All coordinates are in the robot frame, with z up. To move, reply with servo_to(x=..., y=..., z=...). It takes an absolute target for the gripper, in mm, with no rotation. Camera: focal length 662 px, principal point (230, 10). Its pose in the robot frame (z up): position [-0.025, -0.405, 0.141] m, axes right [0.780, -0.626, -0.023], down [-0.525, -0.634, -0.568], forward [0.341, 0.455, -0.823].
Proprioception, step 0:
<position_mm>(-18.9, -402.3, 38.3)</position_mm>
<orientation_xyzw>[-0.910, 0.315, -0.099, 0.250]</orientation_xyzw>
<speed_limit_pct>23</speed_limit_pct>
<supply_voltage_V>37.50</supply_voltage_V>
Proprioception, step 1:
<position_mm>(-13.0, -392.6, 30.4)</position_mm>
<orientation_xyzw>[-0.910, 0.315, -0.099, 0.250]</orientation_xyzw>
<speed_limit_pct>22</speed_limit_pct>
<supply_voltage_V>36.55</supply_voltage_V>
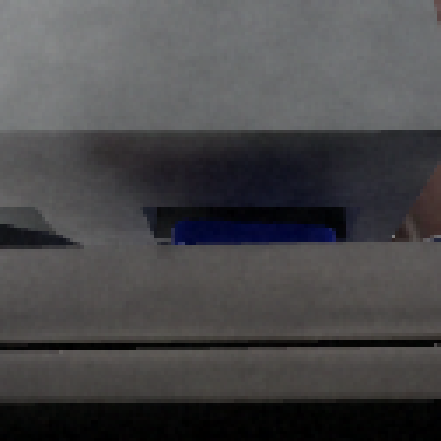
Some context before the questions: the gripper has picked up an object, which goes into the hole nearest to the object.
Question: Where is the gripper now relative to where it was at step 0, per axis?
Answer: (5.9, 9.7, -7.9)
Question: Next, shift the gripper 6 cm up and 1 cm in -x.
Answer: servo_to(x=-23.0, y=-392.6, z=90.4)
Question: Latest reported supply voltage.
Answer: 36.55 V
